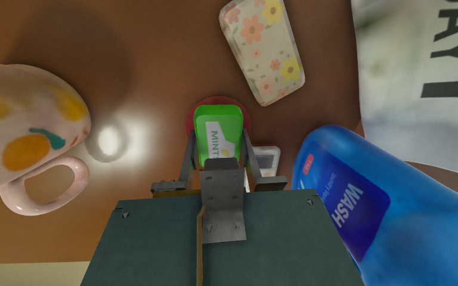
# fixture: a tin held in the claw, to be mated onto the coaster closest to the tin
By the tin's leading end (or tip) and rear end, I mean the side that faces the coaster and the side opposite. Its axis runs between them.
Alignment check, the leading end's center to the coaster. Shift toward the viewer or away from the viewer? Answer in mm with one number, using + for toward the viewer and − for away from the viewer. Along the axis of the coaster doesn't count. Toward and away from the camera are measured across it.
0
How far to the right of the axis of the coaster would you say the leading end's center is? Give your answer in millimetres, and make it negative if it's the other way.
-1
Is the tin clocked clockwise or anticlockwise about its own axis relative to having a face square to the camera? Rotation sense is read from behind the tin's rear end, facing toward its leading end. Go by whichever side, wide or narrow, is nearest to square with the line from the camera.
clockwise
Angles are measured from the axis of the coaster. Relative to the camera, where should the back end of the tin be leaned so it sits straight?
Toward the camera
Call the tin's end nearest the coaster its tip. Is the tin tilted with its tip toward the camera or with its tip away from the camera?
It's tilted 13° with its tip toward the camera.
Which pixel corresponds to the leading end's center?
(218, 134)
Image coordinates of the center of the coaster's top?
(219, 129)
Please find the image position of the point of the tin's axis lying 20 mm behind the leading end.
(219, 144)
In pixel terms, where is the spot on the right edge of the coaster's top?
(251, 127)
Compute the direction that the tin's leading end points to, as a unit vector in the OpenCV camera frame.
[-0.09, -0.64, 0.77]
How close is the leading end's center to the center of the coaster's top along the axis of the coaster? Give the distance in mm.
Can't tell exactly at this size: about 8 to 30 mm. A closer look would help.
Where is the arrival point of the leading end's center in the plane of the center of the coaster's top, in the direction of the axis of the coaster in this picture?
(218, 129)
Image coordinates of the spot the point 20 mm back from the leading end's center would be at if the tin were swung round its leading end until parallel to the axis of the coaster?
(219, 141)
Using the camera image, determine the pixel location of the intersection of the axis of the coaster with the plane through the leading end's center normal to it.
(219, 134)
